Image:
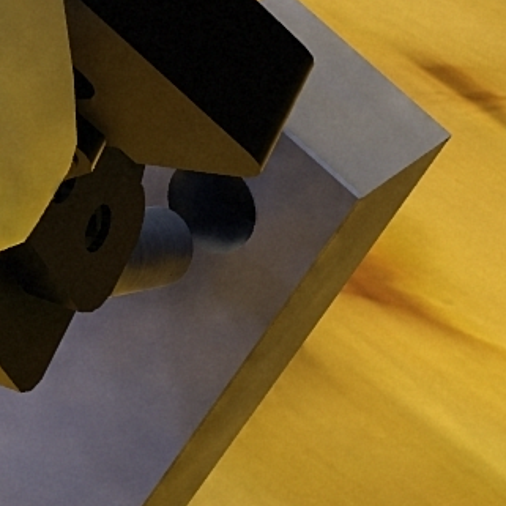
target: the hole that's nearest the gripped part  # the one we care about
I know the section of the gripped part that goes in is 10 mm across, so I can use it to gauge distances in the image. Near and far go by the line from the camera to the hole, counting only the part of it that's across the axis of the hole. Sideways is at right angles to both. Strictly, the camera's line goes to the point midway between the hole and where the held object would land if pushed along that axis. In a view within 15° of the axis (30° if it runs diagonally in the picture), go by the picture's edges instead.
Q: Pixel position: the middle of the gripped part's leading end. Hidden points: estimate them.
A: [163, 245]
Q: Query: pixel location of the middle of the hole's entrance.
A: [211, 205]
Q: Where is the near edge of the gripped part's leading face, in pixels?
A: [194, 226]
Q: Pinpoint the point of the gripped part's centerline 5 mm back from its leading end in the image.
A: [143, 248]
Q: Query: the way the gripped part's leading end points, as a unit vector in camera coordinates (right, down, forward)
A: [0.46, -0.09, 0.88]
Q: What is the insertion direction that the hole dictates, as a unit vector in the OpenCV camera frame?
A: [0.50, -0.35, 0.79]
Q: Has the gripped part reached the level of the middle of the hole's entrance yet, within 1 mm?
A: No
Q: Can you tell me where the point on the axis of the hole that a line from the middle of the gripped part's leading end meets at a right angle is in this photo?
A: [178, 227]
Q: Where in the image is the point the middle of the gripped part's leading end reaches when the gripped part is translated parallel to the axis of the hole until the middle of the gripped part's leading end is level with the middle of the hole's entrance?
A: [196, 223]
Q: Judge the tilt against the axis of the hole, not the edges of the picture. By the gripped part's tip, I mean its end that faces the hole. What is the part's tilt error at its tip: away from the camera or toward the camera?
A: The tip is off by 10.9° away from the camera.
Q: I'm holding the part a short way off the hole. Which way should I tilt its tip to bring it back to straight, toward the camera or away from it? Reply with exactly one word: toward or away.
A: toward
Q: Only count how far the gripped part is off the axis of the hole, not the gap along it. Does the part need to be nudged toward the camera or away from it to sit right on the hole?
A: Toward it
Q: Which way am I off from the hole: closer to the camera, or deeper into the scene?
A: Deeper into the scene.
